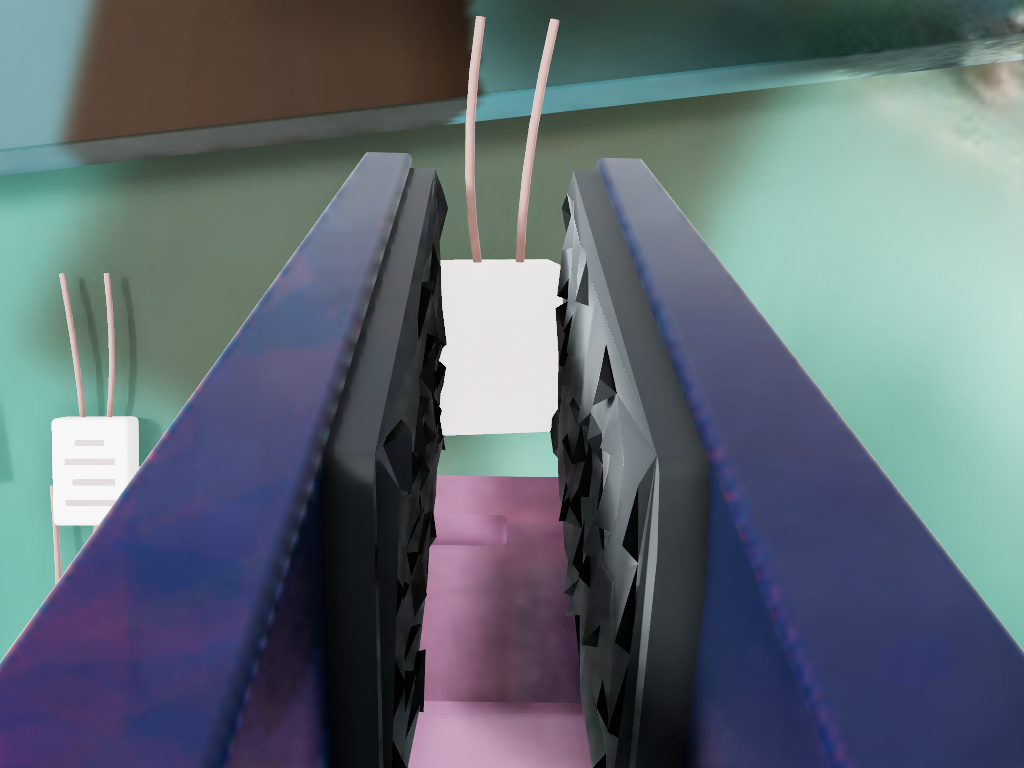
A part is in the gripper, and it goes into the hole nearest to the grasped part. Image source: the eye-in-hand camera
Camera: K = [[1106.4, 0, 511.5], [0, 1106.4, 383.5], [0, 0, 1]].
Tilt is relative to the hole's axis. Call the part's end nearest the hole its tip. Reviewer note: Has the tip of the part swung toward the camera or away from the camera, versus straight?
The tip has swung 11° toward the camera.
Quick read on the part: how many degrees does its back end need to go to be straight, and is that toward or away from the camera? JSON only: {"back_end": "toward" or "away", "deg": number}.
{"back_end": "toward", "deg": 11}
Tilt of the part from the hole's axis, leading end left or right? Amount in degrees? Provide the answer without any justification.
1° left
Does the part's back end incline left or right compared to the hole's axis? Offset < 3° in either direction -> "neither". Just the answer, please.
neither
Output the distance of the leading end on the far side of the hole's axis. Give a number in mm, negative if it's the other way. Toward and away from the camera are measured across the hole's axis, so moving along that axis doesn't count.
-0.4
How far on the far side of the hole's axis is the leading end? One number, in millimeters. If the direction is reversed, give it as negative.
-0.4
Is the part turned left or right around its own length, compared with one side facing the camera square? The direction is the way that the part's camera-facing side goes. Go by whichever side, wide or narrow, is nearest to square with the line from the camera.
Right
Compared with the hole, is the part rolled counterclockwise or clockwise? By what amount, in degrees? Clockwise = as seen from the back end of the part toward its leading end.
12° counterclockwise
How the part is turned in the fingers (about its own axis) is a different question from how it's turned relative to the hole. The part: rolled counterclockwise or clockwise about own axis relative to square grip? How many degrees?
10° counterclockwise
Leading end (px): (495, 428)
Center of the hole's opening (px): (444, 529)
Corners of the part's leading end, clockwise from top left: (431, 423), (548, 419), (560, 433), (439, 437)
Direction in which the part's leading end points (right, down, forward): [-0.02, 0.97, 0.22]
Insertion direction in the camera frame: [-0.01, 0.92, 0.40]
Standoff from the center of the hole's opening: 10.4 mm
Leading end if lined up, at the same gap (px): (443, 427)
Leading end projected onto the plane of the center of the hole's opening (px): (495, 530)
